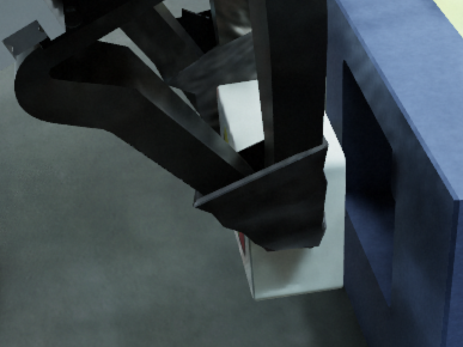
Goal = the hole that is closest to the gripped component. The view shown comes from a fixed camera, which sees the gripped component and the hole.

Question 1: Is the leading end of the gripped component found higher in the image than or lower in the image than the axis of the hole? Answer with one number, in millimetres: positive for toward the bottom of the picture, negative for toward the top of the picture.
-2.1

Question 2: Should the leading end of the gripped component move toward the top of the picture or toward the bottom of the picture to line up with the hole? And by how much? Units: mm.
down, 2.1 mm

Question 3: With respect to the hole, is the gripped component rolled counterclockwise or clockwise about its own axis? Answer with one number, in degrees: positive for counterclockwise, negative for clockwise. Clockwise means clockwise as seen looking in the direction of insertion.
1

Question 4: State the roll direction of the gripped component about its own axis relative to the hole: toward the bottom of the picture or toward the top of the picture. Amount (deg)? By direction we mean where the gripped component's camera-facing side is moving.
up, 1°

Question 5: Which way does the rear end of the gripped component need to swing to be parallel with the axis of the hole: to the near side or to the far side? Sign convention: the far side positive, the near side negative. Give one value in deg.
0

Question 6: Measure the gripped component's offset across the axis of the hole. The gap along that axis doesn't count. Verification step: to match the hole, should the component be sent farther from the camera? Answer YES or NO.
YES

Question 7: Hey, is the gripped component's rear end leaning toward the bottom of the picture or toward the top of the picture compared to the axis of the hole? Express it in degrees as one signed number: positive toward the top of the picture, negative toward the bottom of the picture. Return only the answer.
1

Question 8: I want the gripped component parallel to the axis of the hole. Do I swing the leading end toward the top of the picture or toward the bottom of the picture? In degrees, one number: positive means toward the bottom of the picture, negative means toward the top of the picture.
-1
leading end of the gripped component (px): (324, 178)
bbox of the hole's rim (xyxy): [341, 56, 397, 311]
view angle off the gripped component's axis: 79°
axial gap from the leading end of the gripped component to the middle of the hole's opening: 9.9 mm
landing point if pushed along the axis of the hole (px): (366, 172)
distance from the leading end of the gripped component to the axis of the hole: 3.0 mm
